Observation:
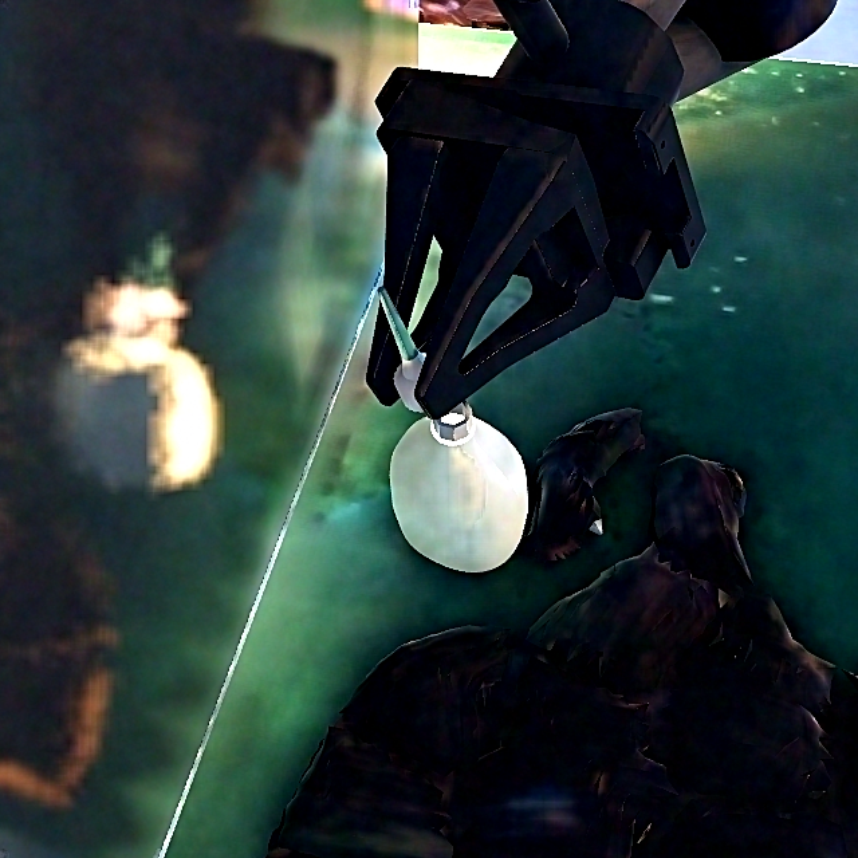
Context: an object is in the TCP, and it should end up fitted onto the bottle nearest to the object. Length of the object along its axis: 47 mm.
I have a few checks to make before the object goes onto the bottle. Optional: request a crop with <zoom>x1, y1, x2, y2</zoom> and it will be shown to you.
<zoom>360, 280, 530, 450</zoom>
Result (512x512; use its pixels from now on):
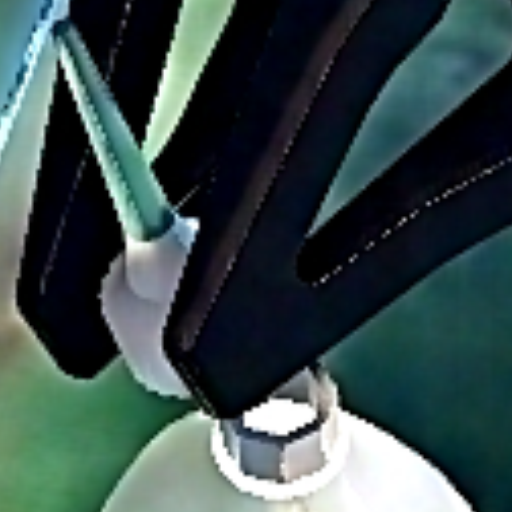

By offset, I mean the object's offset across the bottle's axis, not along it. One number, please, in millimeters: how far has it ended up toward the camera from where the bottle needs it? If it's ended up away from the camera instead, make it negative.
-5.1 mm

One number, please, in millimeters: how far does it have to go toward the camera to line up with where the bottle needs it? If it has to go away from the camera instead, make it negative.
+5.1 mm

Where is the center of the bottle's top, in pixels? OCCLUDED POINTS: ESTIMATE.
(277, 396)

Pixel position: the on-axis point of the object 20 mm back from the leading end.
(145, 212)

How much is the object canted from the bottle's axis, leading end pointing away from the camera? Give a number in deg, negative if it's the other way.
-7

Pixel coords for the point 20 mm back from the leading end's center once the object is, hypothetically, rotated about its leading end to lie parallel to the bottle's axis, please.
(189, 224)

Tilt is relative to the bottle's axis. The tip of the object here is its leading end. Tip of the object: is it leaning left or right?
Right.

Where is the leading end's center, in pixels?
(202, 338)

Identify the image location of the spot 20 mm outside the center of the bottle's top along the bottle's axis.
(267, 285)

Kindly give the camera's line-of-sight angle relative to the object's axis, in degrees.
43

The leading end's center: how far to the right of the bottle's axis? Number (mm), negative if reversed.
-7.0

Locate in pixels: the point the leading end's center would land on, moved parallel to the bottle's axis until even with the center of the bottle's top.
(205, 362)

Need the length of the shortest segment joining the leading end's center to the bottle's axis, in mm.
8.7
